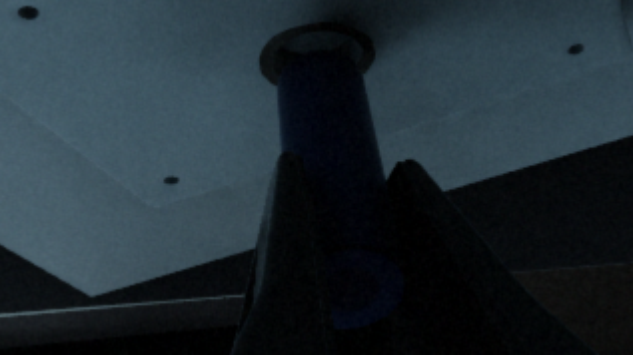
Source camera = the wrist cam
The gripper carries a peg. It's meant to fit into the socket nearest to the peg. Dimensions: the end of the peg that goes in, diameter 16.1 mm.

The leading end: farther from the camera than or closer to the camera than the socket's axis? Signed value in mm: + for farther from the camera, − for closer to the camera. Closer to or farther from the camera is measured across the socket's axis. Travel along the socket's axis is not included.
0

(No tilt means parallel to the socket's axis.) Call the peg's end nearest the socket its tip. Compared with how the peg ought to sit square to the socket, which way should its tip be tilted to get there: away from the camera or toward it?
Toward it

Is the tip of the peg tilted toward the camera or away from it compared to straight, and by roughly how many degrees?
Away from the camera, 20°
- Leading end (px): (320, 85)
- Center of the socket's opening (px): (318, 59)
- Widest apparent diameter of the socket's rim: 91 px
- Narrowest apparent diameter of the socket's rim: 54 px
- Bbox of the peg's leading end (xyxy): [276, 48, 363, 120]
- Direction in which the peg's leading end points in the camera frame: [-0.10, -0.48, 0.87]
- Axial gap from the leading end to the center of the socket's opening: 6 mm
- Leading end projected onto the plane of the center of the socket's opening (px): (316, 59)
